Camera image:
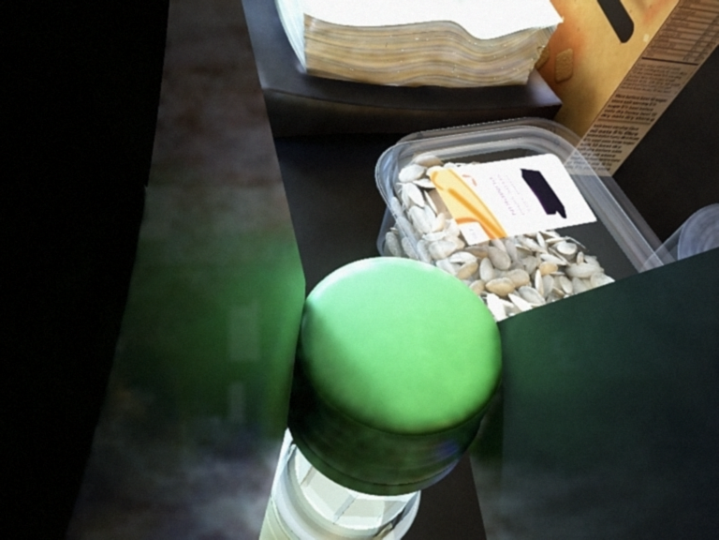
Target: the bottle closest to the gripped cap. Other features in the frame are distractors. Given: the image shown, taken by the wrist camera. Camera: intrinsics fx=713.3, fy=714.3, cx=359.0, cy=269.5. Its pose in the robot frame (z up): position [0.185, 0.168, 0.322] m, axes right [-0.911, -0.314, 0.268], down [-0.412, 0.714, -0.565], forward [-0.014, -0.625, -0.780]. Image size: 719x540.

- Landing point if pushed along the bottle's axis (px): (353, 440)
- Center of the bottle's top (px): (378, 435)
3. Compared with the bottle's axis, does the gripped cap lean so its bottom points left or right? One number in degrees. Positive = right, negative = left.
7
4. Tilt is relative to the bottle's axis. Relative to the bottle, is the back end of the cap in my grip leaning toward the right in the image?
No
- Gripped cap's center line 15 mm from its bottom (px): (400, 343)
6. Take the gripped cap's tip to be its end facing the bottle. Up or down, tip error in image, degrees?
Down 2°
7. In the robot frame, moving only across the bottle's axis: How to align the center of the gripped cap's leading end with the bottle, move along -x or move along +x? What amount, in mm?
-x, 3 mm
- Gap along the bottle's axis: 13 mm
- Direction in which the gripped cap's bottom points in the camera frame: [-0.14, 0.61, 0.78]
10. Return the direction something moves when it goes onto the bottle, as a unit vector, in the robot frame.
[0.00, 0.00, -1.00]
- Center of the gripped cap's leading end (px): (379, 403)
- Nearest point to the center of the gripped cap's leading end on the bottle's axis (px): (406, 398)
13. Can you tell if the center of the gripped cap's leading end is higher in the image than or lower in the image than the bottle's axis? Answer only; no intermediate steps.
Lower
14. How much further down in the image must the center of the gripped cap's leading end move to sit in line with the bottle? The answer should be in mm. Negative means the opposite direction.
-1
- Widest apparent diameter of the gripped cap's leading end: 192 px
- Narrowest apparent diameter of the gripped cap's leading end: 169 px
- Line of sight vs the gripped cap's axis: 29°
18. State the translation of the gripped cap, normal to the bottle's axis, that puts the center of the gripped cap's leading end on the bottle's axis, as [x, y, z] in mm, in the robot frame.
[-3.3, -2.3, 0.0]
